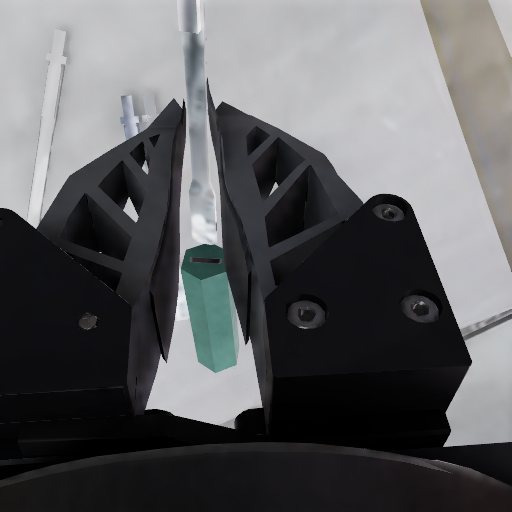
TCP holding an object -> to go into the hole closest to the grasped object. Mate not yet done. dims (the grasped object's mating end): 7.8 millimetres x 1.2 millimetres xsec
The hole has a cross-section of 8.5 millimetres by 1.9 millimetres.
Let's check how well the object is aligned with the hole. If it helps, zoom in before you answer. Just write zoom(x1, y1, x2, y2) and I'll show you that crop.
zoom(130, 150, 250, 270)
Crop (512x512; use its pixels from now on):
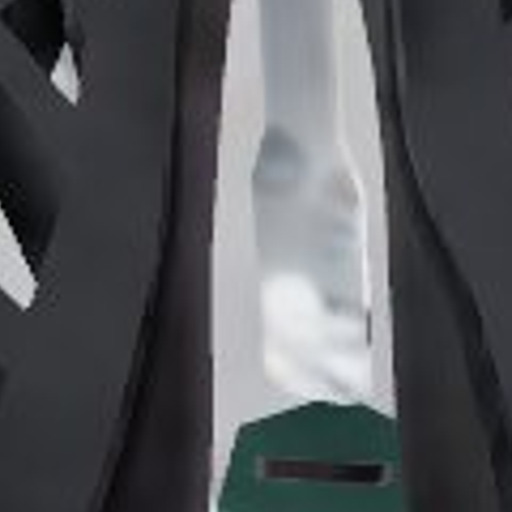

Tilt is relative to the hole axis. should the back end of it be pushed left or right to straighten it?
left

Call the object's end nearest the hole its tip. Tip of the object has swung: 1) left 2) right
1

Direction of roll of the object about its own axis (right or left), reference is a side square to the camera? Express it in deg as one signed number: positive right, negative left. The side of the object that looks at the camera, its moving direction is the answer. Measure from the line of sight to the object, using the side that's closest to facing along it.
-22

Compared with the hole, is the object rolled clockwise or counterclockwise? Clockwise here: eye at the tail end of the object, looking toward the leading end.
Clockwise

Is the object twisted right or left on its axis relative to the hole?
Left

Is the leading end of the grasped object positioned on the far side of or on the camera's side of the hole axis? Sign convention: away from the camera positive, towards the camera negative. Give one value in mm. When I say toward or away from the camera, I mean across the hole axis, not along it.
+4.4

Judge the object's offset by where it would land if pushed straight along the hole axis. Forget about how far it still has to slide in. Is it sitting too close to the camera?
No

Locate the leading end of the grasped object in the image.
(318, 396)

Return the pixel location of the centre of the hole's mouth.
(322, 471)

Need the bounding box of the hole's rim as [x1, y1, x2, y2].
[263, 457, 383, 484]

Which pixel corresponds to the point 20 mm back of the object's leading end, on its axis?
(306, 176)

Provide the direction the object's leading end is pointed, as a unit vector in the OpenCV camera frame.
[-0.02, 0.70, 0.71]

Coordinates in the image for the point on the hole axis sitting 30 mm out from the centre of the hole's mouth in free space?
(276, 142)

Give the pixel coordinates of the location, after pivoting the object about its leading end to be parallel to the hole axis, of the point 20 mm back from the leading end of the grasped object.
(288, 181)

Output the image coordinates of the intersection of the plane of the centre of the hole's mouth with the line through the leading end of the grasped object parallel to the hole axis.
(322, 426)

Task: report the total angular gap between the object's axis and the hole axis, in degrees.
4
